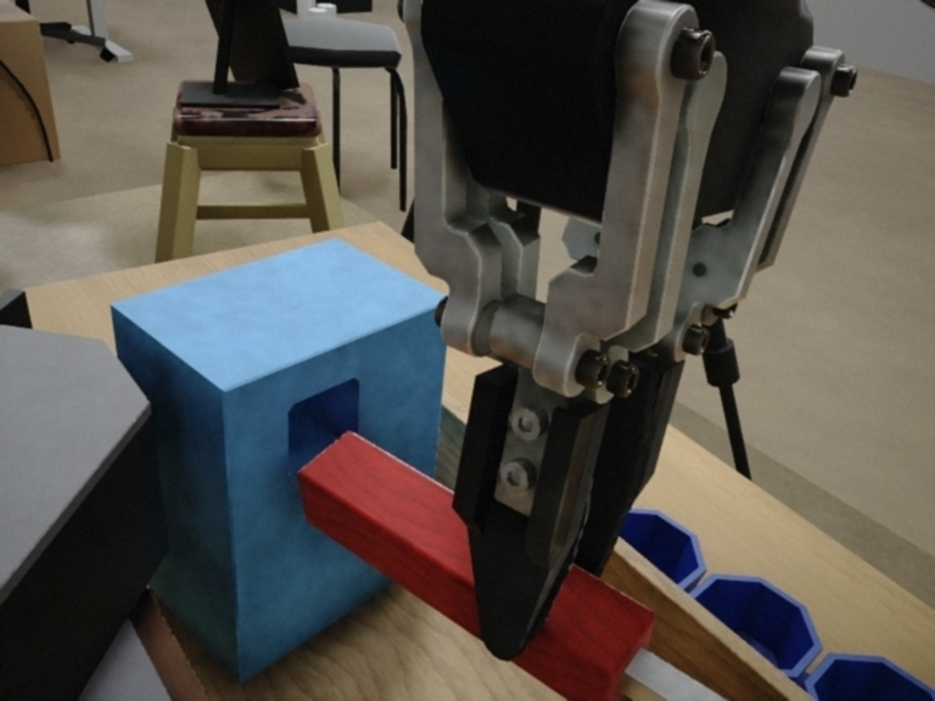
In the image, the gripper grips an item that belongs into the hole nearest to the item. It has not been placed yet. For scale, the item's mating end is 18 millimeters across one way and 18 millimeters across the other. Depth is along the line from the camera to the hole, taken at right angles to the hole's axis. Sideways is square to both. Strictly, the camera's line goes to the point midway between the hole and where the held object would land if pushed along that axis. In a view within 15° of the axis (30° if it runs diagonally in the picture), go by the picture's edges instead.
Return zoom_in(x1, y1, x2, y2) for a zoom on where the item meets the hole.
zoom_in(240, 330, 550, 640)
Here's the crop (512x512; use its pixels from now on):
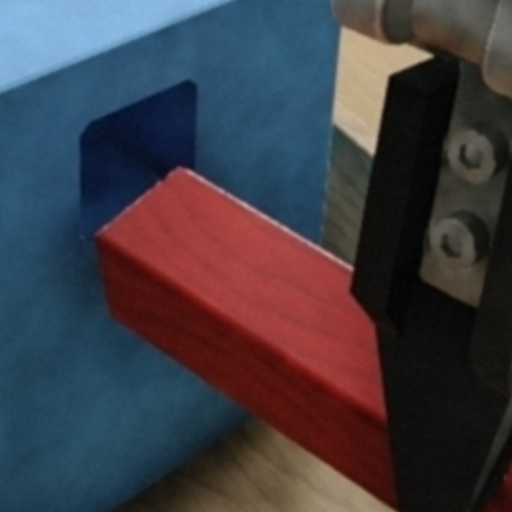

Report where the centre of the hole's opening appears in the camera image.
[139, 160]

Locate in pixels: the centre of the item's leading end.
[141, 237]

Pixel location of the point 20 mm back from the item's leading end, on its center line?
[245, 304]

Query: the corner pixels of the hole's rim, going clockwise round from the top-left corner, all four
[79, 126], [197, 75], [193, 190], [81, 247]

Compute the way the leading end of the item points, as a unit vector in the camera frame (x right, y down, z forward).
[-0.79, -0.39, 0.47]

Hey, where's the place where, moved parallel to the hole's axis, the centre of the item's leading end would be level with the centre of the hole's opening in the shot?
[112, 215]

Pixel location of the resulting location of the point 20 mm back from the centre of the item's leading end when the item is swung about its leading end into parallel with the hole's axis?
[234, 309]

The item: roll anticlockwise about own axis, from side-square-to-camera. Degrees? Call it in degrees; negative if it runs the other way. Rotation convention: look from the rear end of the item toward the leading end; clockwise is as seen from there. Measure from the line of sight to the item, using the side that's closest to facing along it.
-30

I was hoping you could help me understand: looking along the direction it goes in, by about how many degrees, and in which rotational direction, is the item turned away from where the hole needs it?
11° counterclockwise

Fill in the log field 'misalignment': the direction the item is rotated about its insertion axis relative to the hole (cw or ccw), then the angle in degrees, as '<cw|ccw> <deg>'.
ccw 11

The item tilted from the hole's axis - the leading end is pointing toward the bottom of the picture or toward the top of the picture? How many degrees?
4° down

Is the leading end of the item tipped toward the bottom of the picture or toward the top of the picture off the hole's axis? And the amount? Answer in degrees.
4° down

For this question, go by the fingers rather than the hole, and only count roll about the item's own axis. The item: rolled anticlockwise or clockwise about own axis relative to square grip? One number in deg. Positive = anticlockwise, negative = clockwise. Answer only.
21

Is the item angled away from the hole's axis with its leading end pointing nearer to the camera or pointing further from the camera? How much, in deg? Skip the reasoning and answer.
5° nearer

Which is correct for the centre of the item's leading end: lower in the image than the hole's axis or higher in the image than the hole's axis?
lower

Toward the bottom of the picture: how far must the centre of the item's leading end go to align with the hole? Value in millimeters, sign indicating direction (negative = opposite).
-8.6
